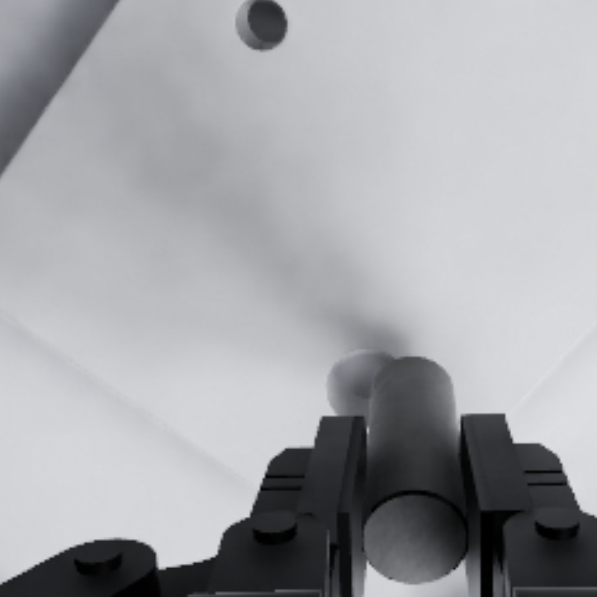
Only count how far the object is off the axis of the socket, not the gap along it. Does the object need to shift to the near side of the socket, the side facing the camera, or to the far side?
far
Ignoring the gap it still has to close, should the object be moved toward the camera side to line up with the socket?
No
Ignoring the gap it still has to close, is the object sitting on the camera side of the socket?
Yes
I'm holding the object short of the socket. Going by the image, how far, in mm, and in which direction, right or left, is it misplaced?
9 mm, right
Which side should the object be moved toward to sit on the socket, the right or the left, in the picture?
left
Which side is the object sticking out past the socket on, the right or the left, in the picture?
right
